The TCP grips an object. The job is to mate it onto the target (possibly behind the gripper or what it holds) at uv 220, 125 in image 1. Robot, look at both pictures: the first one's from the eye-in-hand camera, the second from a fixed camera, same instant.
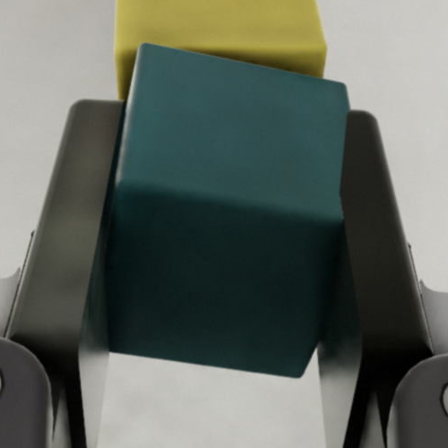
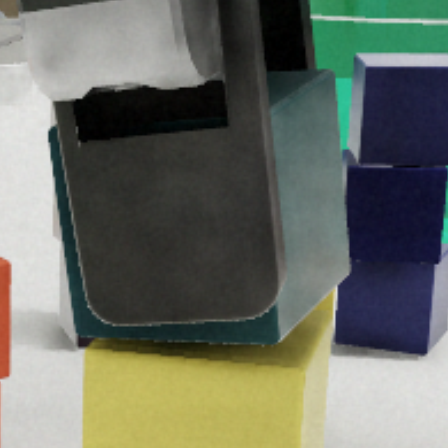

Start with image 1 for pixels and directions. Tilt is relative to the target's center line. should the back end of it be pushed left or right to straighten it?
right
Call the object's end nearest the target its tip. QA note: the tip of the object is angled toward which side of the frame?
Right
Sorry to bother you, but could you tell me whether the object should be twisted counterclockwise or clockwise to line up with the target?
Counterclockwise
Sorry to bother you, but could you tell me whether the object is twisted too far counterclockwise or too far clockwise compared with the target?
Clockwise
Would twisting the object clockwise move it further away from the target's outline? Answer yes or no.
Yes
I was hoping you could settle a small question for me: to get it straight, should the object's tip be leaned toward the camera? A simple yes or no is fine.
Yes
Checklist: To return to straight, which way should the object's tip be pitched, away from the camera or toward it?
The tip should be pitched 8° toward the camera.
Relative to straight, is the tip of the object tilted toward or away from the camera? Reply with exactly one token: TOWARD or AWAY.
AWAY
